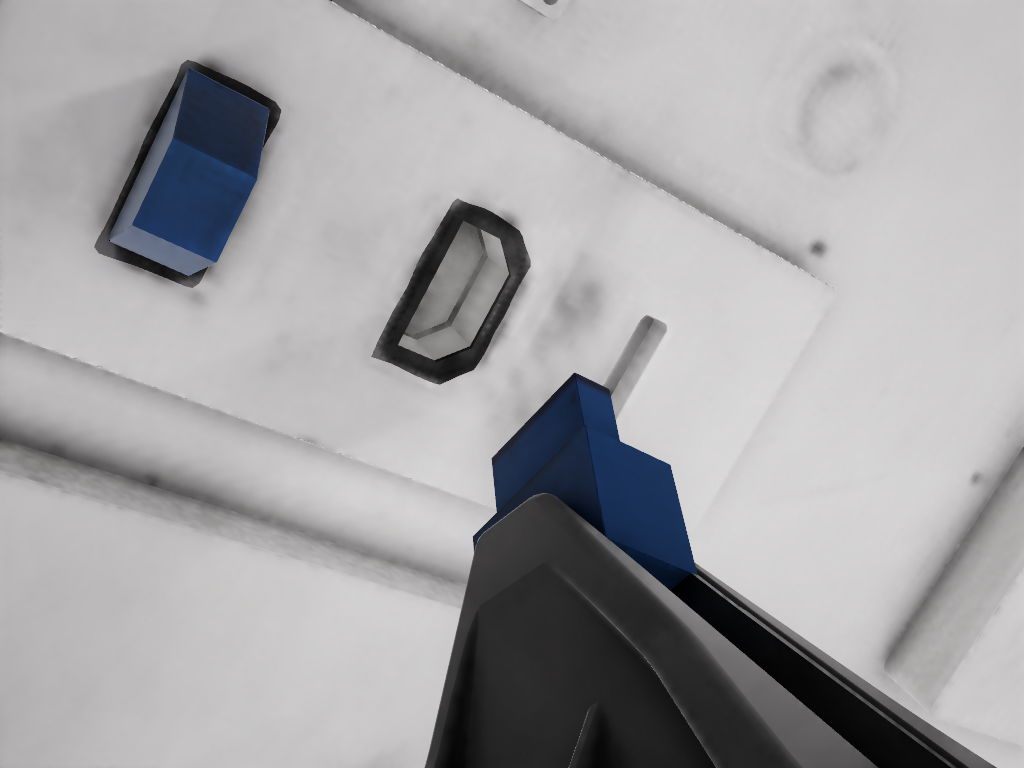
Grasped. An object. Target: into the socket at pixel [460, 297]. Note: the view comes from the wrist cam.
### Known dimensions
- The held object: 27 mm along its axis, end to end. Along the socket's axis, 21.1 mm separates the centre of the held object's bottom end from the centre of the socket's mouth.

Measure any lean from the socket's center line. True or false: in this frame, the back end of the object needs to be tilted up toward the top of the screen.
True
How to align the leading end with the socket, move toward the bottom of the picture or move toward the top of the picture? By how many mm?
Up, 10.1 mm
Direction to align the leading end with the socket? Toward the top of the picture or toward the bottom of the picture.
Up
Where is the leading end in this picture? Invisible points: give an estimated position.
[558, 429]
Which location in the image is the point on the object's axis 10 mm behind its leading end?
[568, 492]
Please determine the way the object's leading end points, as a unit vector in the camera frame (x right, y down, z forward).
[-0.08, -0.68, 0.73]
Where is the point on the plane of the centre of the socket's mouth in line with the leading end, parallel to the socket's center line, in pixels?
[494, 364]
